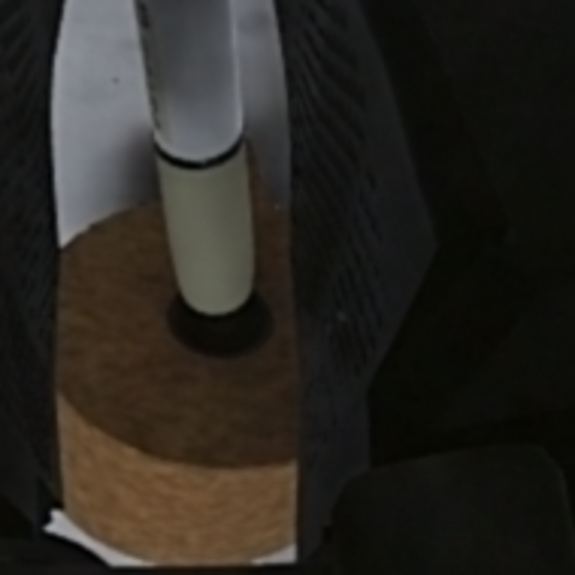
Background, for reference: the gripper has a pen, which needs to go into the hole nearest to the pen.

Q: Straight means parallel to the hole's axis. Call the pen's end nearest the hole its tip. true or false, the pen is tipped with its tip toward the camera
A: false

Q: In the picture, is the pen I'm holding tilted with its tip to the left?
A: No

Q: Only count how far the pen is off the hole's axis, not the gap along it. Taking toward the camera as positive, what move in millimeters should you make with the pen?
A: -2.8 mm
